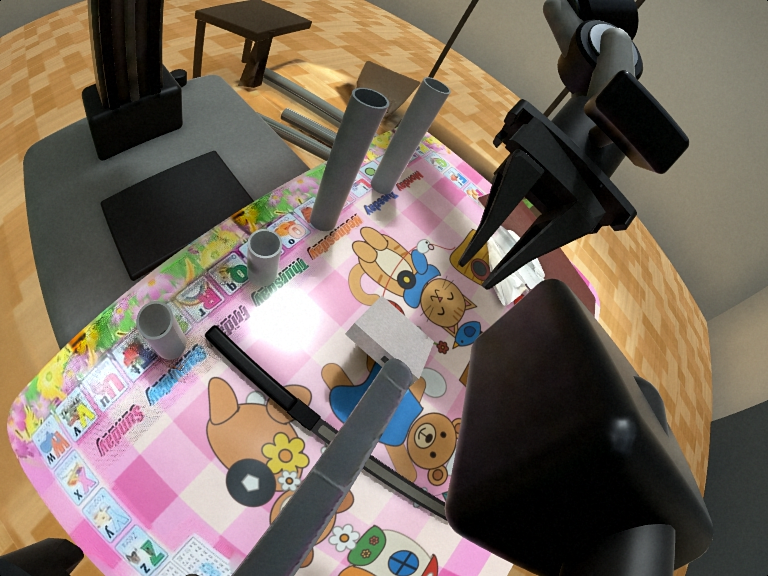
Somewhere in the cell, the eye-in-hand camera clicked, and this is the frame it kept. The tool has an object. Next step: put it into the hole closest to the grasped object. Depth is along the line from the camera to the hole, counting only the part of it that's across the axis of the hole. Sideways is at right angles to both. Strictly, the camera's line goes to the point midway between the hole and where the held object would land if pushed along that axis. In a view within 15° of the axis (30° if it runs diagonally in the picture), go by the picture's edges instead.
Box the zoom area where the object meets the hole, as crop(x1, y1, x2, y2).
crop(320, 330, 440, 450)
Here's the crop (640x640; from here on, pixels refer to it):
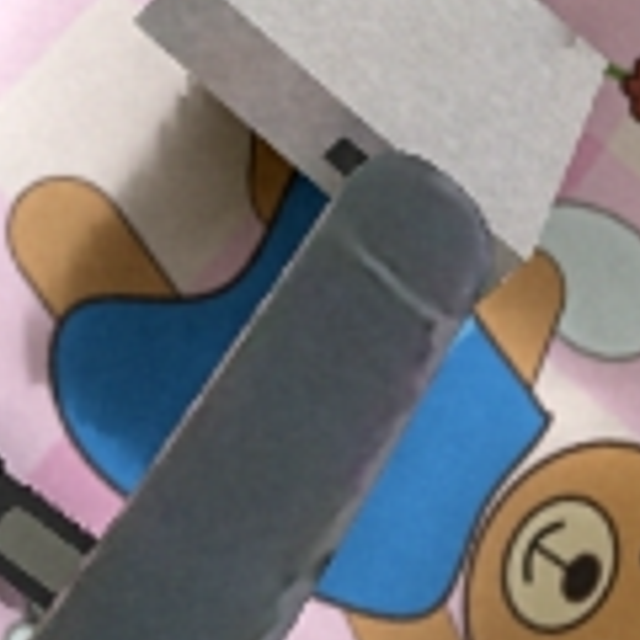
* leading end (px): [445, 184]
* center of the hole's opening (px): [397, 202]
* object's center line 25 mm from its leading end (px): [353, 337]
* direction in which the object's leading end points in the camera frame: [0.42, -0.47, 0.78]
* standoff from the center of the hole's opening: 0.4 mm
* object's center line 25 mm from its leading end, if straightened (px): [381, 306]
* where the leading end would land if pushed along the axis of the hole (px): [446, 182]

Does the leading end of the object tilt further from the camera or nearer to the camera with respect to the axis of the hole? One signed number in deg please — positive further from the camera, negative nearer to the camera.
-13.8

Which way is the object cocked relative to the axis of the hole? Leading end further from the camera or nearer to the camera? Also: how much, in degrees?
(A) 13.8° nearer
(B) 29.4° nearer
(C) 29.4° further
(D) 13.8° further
A

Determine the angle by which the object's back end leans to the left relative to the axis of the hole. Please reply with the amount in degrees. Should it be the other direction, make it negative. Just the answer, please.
+2.3

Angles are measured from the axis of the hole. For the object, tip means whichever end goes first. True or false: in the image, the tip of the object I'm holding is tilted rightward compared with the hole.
True

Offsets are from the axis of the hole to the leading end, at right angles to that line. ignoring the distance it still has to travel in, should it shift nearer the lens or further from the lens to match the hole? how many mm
further from the lens, 5.5 mm

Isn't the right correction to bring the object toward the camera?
No

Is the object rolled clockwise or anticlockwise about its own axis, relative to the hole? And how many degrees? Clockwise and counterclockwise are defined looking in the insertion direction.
clockwise, 2.1°
